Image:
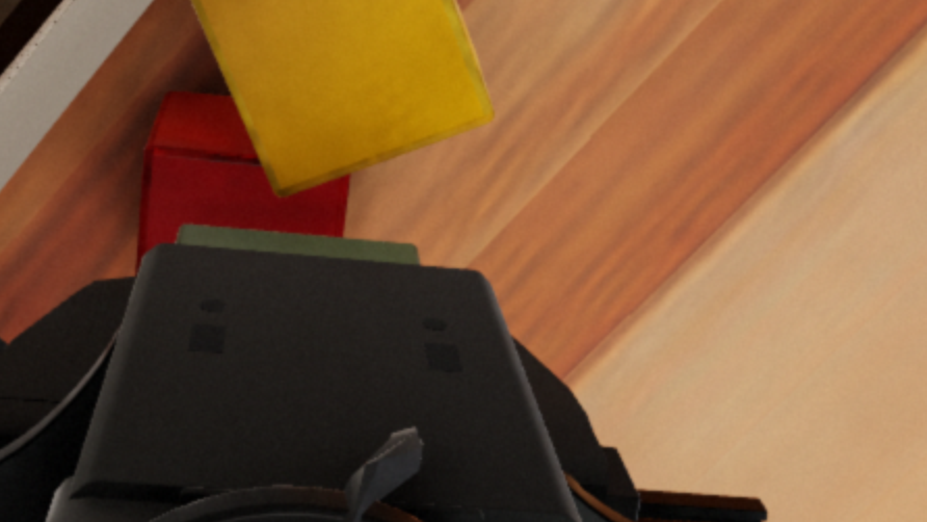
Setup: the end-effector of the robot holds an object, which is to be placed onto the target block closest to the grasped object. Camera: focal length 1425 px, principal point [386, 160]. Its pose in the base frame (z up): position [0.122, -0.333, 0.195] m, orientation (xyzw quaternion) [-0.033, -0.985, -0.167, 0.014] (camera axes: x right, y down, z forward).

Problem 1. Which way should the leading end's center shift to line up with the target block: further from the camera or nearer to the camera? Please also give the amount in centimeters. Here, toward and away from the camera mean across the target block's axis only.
0.28 cm further
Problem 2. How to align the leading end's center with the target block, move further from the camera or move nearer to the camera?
Further
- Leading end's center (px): [289, 340]
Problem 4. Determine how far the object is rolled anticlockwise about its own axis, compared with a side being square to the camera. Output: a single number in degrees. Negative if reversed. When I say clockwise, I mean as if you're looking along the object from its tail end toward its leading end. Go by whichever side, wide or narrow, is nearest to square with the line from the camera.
-2.9
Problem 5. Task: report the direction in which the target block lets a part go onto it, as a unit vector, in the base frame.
[0.00, 0.00, -1.00]
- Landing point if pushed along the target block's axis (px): [295, 238]
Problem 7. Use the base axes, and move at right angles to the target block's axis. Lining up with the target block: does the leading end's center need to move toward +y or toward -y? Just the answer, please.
+y
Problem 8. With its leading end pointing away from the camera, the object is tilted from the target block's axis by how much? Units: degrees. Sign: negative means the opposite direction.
-0.2
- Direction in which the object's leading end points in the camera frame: [-0.04, -0.33, 0.94]
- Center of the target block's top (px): [239, 250]
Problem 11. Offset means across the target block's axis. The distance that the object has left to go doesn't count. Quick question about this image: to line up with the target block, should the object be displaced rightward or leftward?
It should be displaced leftward.
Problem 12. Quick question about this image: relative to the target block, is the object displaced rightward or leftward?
It's displaced rightward.
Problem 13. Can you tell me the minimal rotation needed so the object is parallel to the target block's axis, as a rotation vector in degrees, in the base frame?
[0, 0, 0]
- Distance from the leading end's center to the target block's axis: 0.84 cm
